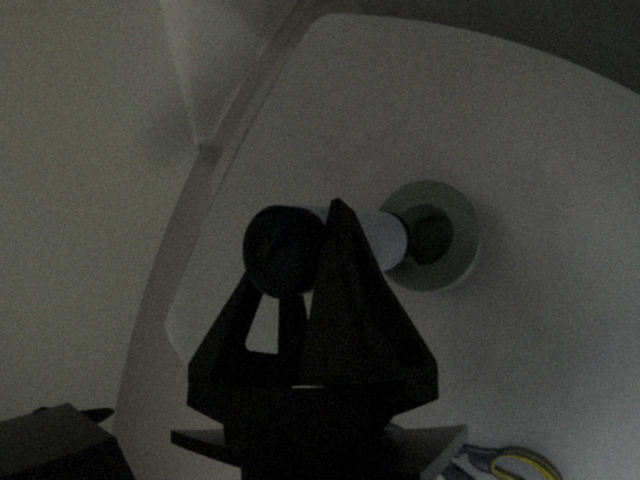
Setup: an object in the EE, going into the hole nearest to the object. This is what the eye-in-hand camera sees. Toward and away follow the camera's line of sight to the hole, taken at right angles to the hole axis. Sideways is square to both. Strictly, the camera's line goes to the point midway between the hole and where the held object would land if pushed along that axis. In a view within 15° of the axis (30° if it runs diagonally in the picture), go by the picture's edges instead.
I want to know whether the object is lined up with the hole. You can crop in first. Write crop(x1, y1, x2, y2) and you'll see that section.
crop(180, 40, 510, 370)
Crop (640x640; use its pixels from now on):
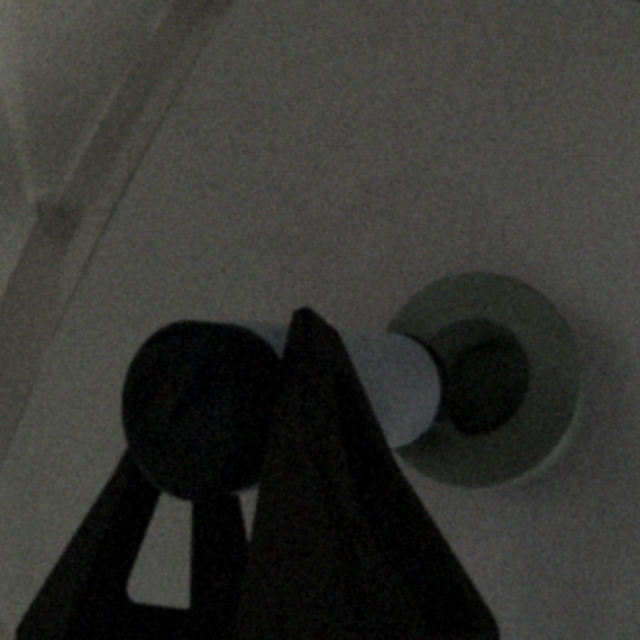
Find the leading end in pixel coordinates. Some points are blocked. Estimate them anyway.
(395, 389)
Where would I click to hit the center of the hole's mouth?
(471, 377)
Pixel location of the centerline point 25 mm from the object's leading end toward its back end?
(371, 393)
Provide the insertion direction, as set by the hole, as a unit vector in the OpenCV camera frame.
[0.55, 0.14, 0.83]
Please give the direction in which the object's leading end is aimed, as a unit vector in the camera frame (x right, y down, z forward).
[0.53, -0.04, 0.85]
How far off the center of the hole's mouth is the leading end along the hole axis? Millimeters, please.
4.5 mm
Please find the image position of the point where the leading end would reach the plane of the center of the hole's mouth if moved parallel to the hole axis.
(400, 391)
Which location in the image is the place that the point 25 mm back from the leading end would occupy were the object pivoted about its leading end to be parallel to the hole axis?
(369, 379)
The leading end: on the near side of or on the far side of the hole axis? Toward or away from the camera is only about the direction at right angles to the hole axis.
Far side
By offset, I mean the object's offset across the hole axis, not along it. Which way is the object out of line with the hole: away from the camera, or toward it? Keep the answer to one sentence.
It is out of line away from the camera.
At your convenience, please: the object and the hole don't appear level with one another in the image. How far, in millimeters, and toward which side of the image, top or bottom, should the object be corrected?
Toward the top, 16.6 mm
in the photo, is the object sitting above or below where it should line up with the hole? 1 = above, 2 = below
2
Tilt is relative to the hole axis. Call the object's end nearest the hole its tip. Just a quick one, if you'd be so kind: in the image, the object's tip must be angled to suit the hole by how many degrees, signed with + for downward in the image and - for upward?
+9°
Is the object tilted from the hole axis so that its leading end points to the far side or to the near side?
Far side
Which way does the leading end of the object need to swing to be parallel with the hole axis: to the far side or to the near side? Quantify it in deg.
6° to the near side
